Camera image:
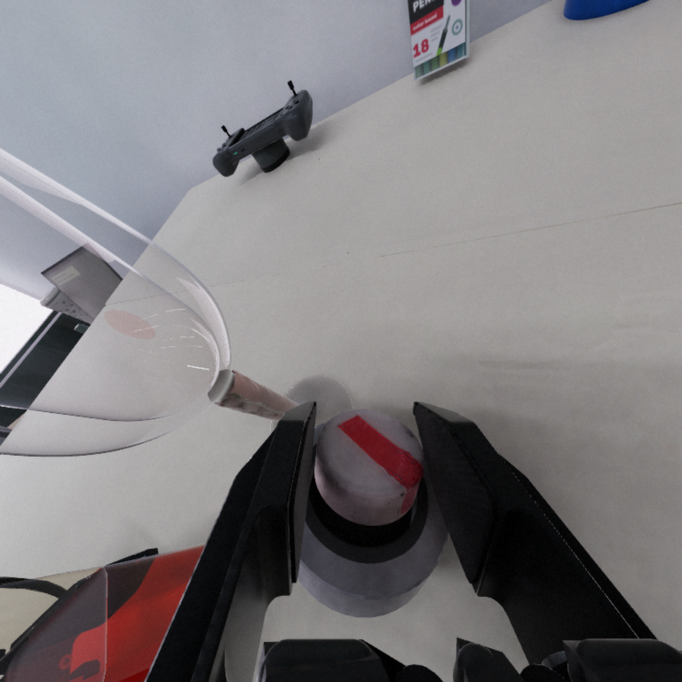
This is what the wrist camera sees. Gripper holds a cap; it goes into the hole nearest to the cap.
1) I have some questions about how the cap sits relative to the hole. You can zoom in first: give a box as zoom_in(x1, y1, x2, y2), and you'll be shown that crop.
zoom_in(280, 400, 470, 590)
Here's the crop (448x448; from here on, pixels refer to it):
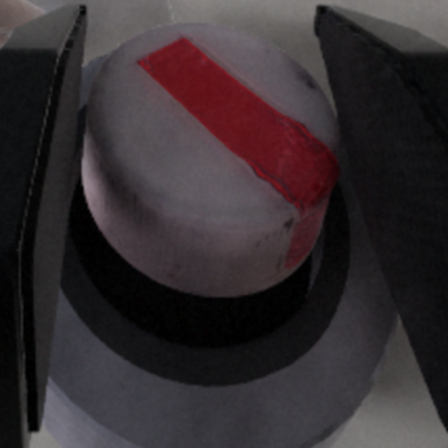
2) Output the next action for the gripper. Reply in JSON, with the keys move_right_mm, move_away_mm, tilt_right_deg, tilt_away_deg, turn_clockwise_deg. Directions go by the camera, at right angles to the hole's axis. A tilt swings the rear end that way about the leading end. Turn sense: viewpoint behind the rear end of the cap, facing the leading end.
{"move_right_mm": -0.2, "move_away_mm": -1.8, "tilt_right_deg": 1, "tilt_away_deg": -6, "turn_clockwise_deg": 0}
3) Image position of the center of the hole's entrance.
[195, 192]
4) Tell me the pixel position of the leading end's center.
[201, 166]
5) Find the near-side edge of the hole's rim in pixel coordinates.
[165, 341]
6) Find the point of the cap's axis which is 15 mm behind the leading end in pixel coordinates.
[213, 99]
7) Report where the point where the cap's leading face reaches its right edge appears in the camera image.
[323, 202]
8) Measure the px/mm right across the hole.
6.2
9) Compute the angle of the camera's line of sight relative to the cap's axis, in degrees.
38.9°
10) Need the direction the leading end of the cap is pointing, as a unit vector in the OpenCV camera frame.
[-0.08, 0.91, 0.41]
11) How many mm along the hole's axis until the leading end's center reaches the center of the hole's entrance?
5 mm
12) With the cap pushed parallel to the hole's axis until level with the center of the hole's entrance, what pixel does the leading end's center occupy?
[198, 182]
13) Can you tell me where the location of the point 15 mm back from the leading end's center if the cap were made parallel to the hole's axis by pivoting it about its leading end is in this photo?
[213, 108]
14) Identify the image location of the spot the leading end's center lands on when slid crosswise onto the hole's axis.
[198, 176]
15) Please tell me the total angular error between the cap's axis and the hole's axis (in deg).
6.5°
